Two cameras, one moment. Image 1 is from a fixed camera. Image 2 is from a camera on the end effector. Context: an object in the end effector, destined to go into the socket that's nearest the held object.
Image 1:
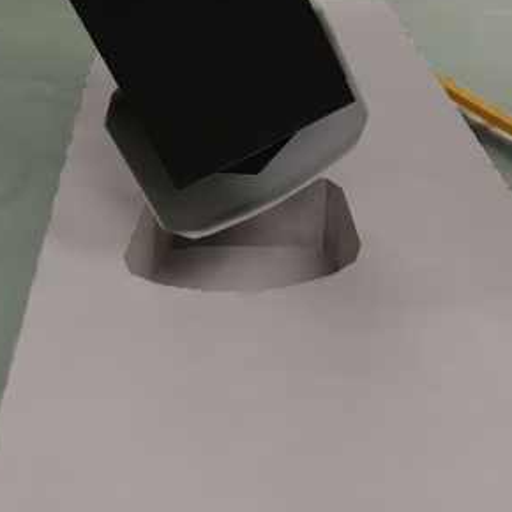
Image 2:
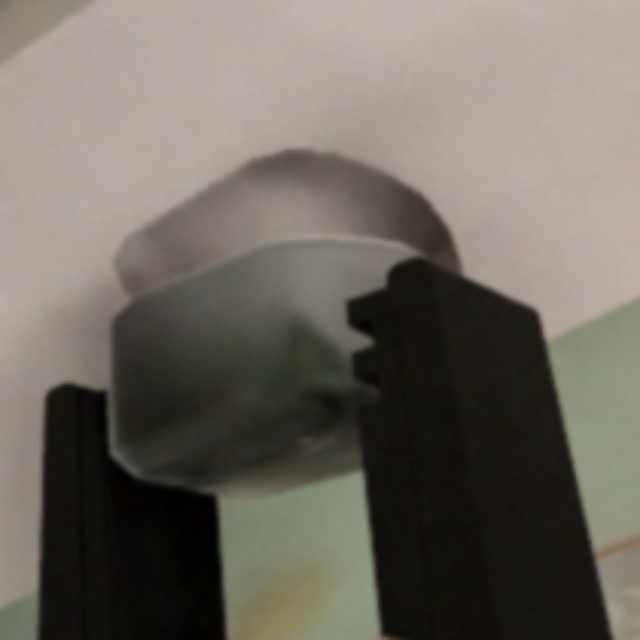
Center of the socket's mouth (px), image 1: x=242, y=226
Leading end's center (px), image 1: x=272, y=176
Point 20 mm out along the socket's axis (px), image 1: x=245, y=28
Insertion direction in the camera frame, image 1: [-0.04, 0.87, 0.49]
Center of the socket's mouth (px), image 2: x=294, y=270
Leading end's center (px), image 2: x=290, y=285
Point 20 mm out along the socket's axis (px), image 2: x=275, y=431
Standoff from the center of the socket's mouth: 6.4 mm
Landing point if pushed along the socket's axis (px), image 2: x=295, y=239
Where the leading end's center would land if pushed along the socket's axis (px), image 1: x=270, y=236

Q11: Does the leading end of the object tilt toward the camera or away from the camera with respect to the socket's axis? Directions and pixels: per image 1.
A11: Toward

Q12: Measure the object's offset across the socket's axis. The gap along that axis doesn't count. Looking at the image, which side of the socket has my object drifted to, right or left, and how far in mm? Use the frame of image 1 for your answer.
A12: Right, 2.9 mm

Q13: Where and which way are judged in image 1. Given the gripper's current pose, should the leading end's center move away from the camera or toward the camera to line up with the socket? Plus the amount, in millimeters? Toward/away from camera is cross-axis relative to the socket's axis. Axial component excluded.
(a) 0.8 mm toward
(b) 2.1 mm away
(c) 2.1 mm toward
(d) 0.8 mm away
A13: b

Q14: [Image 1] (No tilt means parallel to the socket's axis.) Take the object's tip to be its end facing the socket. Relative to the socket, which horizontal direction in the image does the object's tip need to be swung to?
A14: Left

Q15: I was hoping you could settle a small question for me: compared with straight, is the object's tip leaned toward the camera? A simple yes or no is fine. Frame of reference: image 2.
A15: Yes
